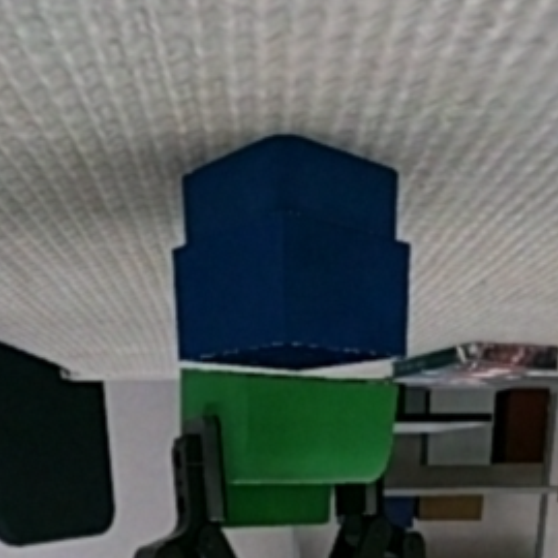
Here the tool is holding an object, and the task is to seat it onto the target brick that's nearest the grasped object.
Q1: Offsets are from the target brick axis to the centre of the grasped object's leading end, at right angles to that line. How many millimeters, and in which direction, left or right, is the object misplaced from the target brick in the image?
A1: 2 mm, left
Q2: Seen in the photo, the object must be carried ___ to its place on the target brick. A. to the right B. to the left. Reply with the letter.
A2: A
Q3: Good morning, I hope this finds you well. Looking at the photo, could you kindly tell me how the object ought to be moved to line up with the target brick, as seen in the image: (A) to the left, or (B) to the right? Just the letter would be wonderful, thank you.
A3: B
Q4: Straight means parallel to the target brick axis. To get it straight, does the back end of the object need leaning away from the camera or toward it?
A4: Toward the camera
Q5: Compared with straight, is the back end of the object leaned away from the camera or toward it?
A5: Away from the camera
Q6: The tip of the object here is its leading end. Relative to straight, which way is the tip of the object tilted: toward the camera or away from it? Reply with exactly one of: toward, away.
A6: toward
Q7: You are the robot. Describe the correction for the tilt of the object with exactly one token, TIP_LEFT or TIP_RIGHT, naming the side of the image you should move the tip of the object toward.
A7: TIP_LEFT
